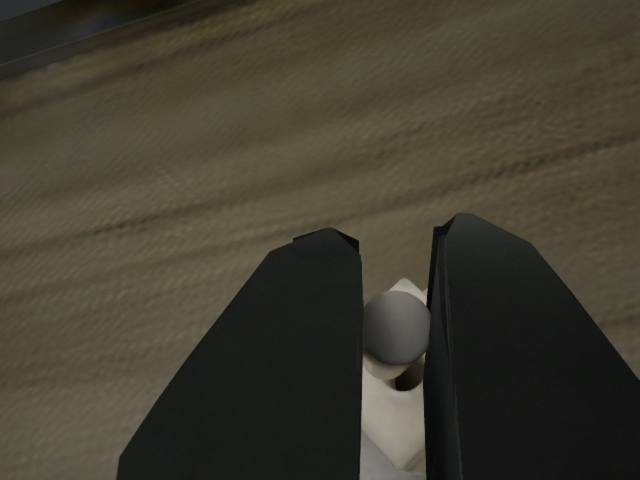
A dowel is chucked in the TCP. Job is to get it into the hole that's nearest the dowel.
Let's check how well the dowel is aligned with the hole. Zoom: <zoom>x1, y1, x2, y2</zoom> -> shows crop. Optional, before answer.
<zoom>290, 230, 460, 400</zoom>
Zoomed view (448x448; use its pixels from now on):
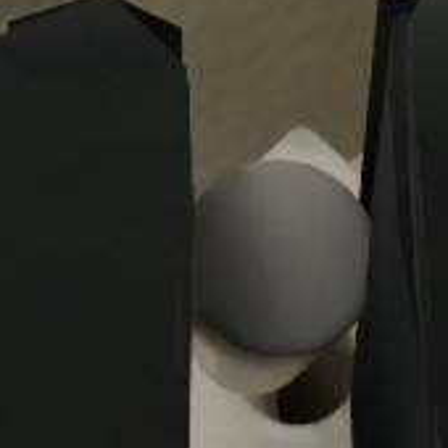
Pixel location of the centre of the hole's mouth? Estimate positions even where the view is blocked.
(295, 364)
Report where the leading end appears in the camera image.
(250, 332)
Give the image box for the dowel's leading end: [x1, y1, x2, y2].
[188, 270, 311, 395]
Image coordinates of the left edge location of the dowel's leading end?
(188, 335)
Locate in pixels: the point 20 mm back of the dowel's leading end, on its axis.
(258, 308)
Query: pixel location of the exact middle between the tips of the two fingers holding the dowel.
(275, 132)
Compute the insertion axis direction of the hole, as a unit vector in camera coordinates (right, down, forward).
[0.28, 0.39, 0.88]
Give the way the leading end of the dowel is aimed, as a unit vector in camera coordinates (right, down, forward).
[0.08, 0.26, 0.96]
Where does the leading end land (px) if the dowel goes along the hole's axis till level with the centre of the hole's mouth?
(268, 353)
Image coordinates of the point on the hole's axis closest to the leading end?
(278, 342)
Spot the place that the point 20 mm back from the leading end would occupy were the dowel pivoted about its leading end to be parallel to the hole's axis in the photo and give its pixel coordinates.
(193, 265)
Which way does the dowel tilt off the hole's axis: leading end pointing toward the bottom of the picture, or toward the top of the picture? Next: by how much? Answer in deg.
8.4 degrees up
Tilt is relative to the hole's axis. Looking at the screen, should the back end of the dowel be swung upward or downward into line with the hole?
upward
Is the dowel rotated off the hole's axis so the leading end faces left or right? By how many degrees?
11.6 degrees left
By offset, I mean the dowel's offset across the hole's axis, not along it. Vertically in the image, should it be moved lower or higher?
Lower
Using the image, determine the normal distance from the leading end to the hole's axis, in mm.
2.3
